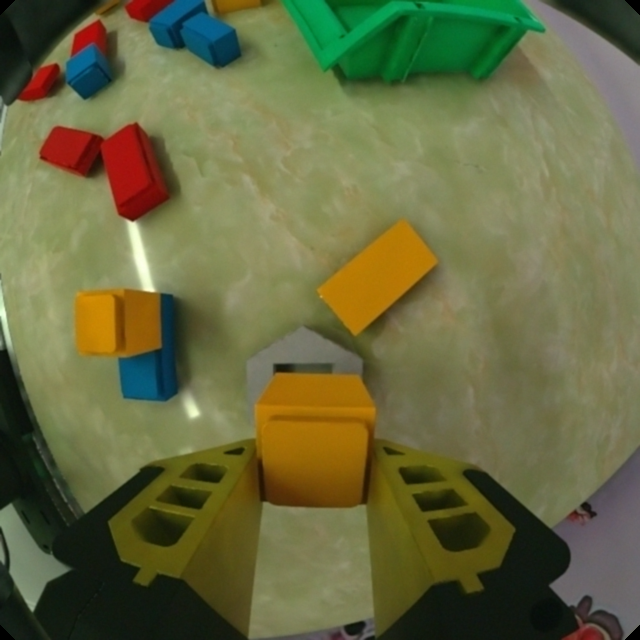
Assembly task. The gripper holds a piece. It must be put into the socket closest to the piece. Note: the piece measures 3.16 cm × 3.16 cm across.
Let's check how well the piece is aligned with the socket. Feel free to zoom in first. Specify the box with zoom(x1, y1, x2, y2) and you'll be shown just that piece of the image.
zoom(180, 270, 410, 500)
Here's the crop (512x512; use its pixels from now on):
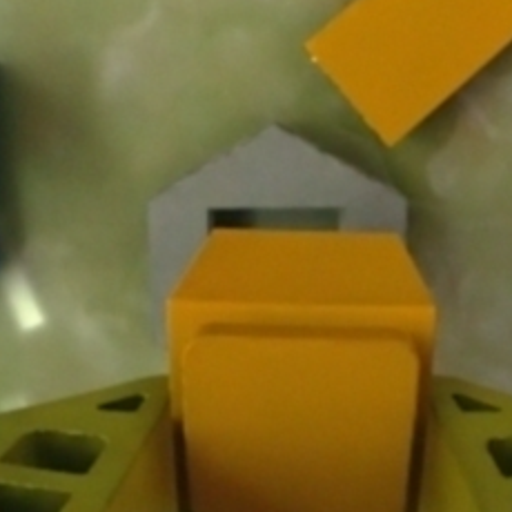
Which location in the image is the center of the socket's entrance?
(277, 274)
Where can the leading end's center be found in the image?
(303, 318)
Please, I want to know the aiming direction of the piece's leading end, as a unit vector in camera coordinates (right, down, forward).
[0.00, -0.05, 1.00]
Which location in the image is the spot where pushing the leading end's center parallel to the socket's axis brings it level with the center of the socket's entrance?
(295, 258)
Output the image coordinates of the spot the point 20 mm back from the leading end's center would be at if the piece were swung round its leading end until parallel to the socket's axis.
(309, 362)
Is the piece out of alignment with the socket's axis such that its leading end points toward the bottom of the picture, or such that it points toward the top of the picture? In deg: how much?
0.9 degrees up
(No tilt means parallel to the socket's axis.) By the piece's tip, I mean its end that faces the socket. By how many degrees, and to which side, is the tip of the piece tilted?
3.4° to the right
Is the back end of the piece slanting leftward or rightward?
It slants leftward.
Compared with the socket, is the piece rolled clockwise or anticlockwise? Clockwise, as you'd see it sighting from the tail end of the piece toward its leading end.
Clockwise
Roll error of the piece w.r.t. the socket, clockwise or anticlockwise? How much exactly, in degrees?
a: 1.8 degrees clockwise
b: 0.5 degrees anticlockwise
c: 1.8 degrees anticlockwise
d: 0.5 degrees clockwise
a
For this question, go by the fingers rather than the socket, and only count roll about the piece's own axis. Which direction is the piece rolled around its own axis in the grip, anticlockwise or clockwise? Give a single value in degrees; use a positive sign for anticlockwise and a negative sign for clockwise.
-1.3
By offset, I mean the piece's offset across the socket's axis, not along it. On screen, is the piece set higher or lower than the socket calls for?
higher
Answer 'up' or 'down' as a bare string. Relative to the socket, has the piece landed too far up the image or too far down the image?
up
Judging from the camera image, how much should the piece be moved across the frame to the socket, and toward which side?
4 mm toward the left
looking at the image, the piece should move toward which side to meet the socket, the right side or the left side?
the left side
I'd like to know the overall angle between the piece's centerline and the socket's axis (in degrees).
3.5
